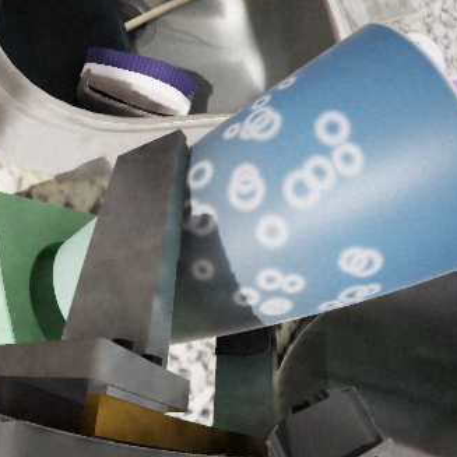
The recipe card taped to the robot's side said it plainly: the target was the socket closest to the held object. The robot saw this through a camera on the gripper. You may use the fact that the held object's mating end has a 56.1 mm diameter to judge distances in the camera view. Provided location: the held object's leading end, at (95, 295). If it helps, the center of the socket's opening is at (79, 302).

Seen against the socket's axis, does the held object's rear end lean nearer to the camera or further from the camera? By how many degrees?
1.2° further
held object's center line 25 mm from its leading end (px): (141, 275)
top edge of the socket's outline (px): (57, 241)
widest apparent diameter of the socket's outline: 129 px
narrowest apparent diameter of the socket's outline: 83 px
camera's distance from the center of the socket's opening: 16.2 cm
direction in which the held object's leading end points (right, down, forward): [-0.83, 0.41, 0.38]
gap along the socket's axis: 7 mm
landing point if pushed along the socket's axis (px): (83, 300)
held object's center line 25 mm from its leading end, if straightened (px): (142, 278)
